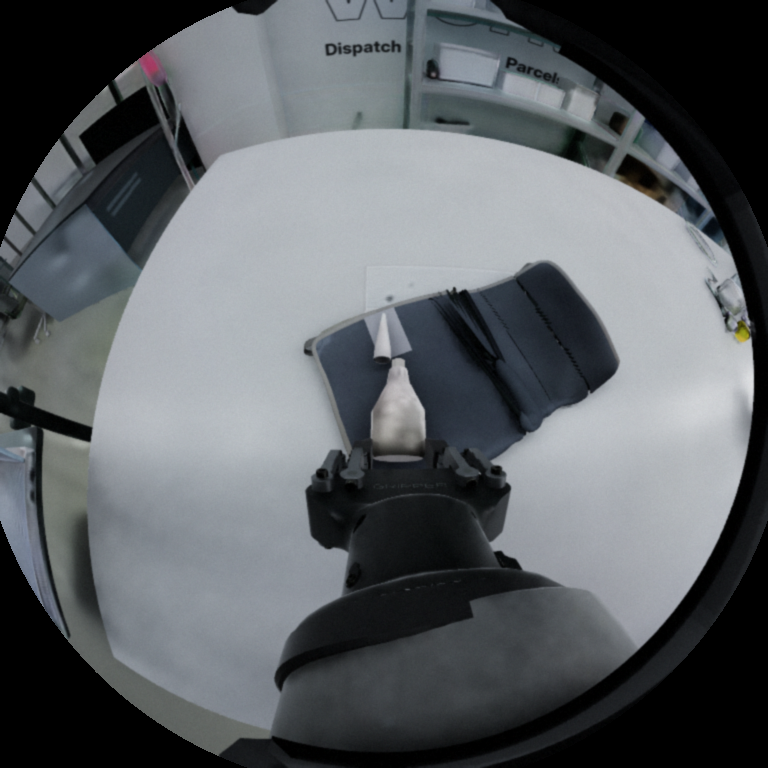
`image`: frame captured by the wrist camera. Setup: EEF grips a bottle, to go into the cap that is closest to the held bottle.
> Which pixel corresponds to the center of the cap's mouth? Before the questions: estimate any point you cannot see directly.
(382, 359)
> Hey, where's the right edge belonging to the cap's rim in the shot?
(389, 360)
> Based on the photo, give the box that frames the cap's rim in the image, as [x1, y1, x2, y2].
[374, 356, 389, 363]
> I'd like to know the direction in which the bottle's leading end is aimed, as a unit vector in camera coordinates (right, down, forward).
[0.02, -0.92, 0.39]
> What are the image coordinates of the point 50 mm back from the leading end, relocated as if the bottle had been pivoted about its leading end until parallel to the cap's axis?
(397, 416)
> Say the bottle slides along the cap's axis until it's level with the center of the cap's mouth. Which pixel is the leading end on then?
(398, 358)
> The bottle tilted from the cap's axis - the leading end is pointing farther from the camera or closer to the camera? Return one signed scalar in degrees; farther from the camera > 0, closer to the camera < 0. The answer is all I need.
1
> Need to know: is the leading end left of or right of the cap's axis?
right
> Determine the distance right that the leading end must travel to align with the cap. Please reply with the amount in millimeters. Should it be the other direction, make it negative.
-14.3
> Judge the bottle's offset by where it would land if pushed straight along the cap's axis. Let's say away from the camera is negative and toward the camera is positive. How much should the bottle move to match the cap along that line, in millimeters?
-4.2 mm
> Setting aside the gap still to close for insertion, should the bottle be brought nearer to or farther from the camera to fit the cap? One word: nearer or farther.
farther
